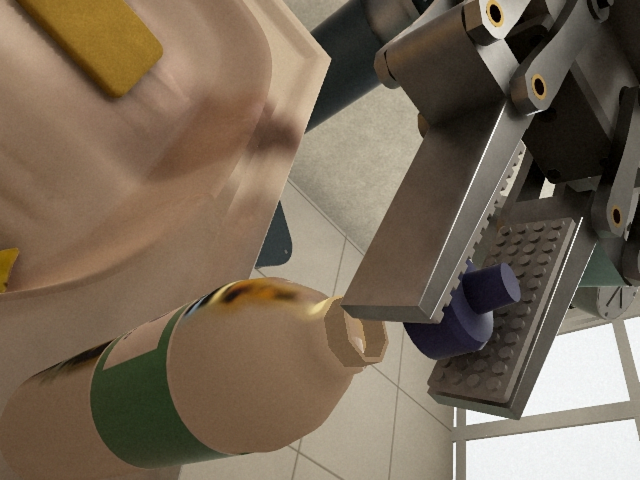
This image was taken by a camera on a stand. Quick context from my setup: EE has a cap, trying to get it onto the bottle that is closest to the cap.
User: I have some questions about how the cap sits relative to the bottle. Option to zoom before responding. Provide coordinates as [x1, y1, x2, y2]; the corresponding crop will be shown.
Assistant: [220, 160, 540, 480]
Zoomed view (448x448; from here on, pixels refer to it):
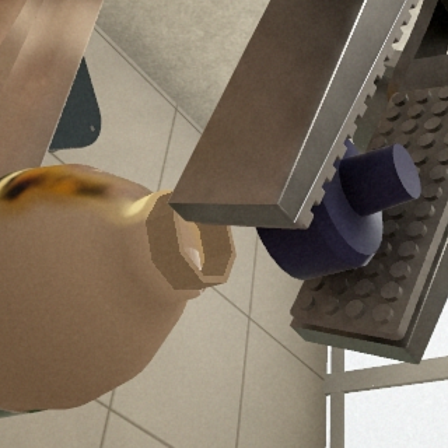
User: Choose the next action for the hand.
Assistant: Move the cap 0.002 m away from the viewer. Then slide it straight on.
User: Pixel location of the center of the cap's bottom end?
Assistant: (287, 208)
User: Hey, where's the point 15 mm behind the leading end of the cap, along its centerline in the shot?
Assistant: (366, 183)
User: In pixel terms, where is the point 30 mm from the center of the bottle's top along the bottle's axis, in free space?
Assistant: (346, 190)
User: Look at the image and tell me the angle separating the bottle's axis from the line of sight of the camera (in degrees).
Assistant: 56.1°
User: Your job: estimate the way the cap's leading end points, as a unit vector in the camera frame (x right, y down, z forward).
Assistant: [-0.73, 0.35, 0.59]
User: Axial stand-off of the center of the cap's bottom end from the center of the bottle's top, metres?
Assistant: 0.020 m
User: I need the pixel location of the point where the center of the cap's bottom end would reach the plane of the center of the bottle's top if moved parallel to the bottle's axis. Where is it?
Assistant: (199, 236)
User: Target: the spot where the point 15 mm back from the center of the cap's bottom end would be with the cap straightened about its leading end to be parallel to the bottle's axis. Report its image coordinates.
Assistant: (366, 183)
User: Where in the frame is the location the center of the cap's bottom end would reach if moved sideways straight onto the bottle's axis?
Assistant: (293, 206)
